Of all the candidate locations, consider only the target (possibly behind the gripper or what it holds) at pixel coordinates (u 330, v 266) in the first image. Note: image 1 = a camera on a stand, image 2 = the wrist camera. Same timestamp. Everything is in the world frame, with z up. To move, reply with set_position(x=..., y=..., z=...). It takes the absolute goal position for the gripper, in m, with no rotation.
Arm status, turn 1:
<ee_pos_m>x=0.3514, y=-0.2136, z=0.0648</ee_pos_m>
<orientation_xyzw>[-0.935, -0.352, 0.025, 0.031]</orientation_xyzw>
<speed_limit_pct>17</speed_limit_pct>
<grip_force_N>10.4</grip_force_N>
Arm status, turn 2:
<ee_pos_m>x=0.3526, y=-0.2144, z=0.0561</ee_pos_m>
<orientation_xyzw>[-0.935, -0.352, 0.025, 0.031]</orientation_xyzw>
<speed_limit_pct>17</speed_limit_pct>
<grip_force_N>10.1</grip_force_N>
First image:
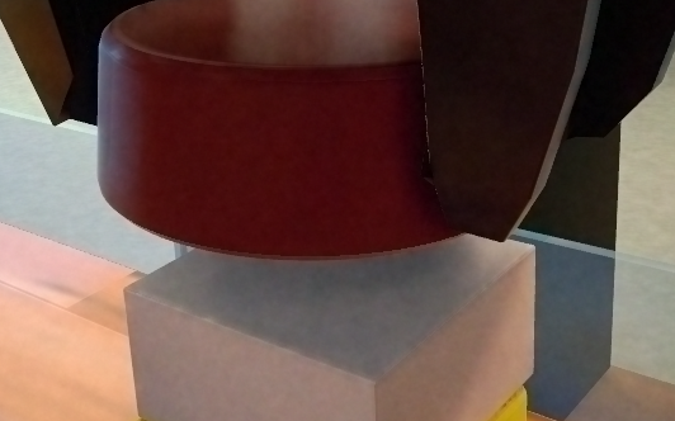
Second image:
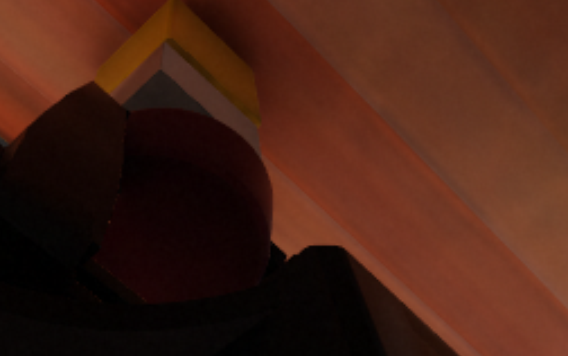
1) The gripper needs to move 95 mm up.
set_position(x=0.3526, y=-0.2144, z=0.1511)
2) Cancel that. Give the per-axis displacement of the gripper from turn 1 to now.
x=0.0012, y=-0.0008, z=-0.0087
